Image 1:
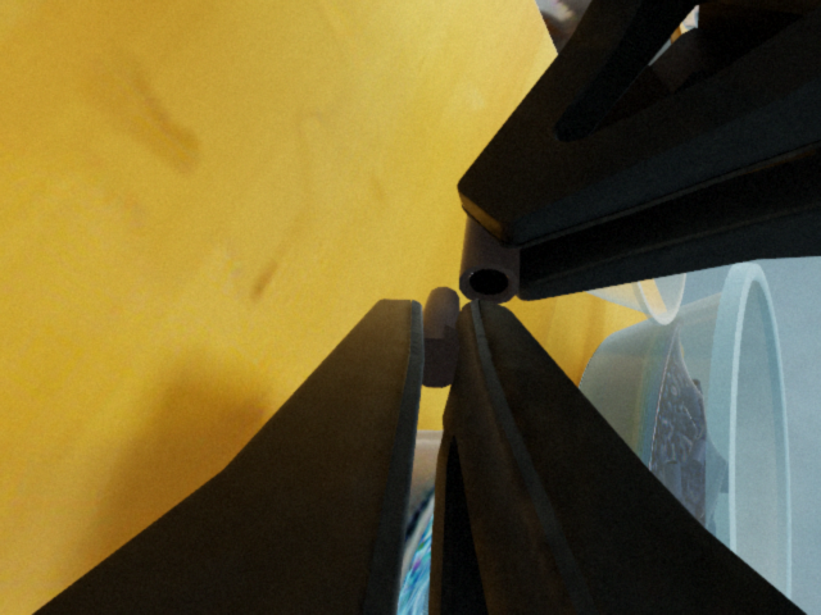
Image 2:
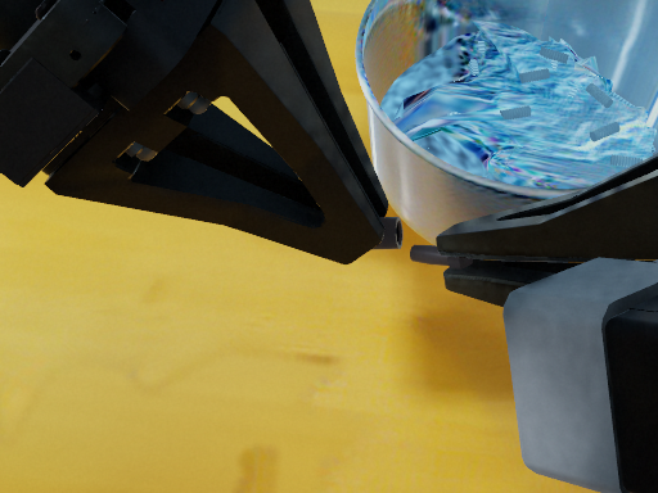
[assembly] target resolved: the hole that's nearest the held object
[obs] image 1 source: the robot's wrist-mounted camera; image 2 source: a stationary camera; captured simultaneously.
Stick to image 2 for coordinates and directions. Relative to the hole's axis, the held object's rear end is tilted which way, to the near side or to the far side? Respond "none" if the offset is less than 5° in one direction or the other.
Near side
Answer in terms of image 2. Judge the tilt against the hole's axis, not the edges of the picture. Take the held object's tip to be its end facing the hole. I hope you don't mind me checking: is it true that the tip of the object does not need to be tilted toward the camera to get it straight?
No
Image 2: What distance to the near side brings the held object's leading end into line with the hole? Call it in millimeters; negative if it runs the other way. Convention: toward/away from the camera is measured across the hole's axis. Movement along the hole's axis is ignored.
+2
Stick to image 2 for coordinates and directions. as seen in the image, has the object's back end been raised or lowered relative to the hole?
it's been lowered.
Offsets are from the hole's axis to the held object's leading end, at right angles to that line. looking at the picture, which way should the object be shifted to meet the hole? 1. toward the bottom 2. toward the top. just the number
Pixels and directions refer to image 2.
2
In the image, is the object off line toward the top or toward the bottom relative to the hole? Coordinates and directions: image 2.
Toward the bottom
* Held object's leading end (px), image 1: (443, 301)
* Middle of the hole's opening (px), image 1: (488, 285)
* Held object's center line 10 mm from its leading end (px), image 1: (438, 336)
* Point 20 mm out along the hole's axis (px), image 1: (478, 411)
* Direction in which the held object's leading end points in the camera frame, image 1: [0.12, -0.44, 0.89]
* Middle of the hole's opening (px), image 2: (399, 232)
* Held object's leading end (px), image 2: (414, 253)
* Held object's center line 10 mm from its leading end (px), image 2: (446, 256)
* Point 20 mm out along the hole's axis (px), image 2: (475, 230)
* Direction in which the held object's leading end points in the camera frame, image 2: [-0.77, -0.08, 0.63]
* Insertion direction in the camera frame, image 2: [-0.96, 0.03, 0.29]
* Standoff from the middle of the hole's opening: 3 mm
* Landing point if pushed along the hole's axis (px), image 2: (401, 253)
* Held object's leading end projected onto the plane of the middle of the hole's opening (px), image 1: (446, 283)
